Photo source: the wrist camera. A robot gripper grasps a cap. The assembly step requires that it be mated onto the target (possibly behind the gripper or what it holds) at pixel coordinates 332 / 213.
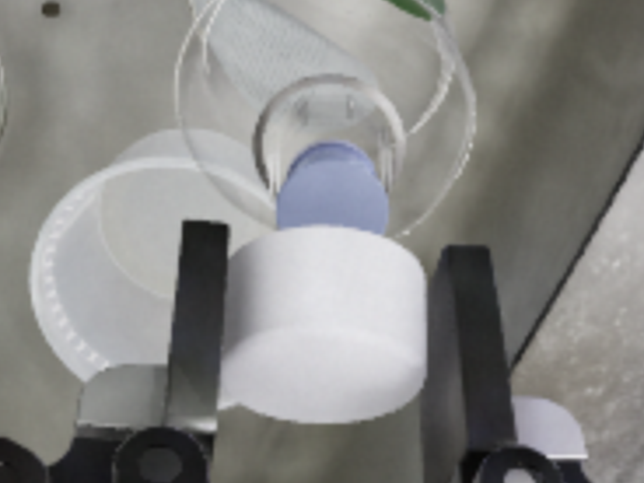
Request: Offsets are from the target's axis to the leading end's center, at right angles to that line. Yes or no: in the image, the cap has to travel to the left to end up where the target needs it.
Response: No

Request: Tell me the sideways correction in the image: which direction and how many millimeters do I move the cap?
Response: Right, 2.0 mm

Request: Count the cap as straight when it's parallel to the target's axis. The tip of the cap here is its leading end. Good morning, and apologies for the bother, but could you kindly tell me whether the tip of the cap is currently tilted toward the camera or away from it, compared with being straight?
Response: Toward

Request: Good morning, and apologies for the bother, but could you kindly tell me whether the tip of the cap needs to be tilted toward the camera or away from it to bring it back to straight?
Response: Away
